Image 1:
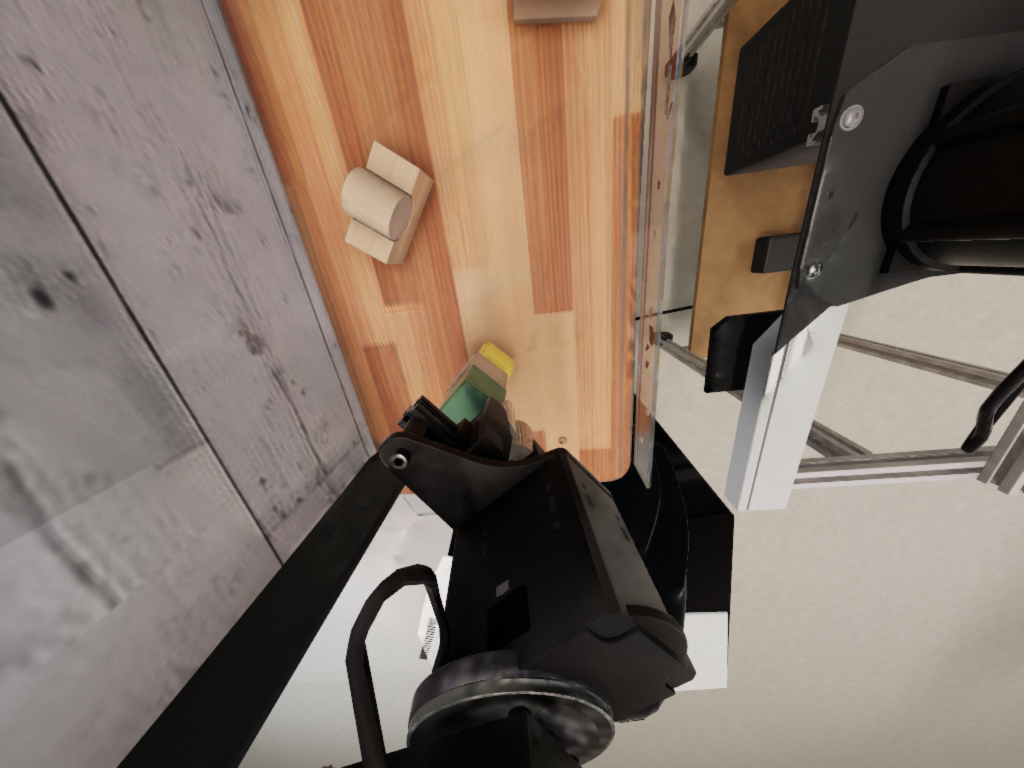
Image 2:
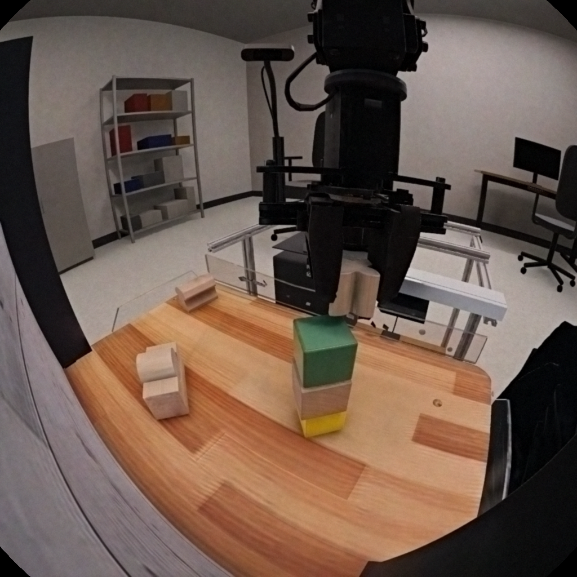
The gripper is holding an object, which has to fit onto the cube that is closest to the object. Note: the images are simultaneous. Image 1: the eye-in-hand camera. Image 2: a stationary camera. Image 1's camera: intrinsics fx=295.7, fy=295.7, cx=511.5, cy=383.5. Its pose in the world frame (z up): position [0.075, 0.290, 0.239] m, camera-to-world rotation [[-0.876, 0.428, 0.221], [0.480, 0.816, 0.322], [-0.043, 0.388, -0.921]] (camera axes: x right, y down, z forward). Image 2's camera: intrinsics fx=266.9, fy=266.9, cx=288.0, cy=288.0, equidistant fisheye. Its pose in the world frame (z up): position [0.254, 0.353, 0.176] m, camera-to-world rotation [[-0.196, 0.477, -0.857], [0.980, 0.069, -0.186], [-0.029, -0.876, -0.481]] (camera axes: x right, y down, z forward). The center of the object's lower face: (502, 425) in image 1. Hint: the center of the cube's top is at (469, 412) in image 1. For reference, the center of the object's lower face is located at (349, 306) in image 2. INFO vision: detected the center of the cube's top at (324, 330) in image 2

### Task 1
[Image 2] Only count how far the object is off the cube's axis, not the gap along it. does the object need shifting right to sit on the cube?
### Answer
no
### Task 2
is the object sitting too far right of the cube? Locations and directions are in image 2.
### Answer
yes
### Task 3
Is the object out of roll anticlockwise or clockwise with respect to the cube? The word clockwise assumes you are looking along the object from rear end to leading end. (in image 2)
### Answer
Clockwise
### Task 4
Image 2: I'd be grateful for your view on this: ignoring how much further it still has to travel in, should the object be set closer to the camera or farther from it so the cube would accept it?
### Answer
closer
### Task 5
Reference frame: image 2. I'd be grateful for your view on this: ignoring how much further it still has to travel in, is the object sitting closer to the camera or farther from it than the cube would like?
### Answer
farther
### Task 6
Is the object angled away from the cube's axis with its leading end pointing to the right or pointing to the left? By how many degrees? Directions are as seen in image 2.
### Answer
1° left
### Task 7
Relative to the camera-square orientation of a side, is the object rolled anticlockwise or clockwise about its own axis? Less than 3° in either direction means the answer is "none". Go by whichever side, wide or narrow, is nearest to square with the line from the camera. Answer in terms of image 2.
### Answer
Anticlockwise
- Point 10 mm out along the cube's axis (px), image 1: (466, 421)
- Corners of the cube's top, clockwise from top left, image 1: (464, 379), (504, 410), (474, 442), (435, 414)
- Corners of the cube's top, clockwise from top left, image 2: (292, 318), (340, 311), (359, 342), (303, 352)
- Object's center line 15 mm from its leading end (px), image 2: (352, 281)
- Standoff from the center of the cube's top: 6.6 mm
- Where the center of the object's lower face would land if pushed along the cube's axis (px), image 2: (348, 315)
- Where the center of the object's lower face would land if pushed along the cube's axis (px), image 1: (503, 419)
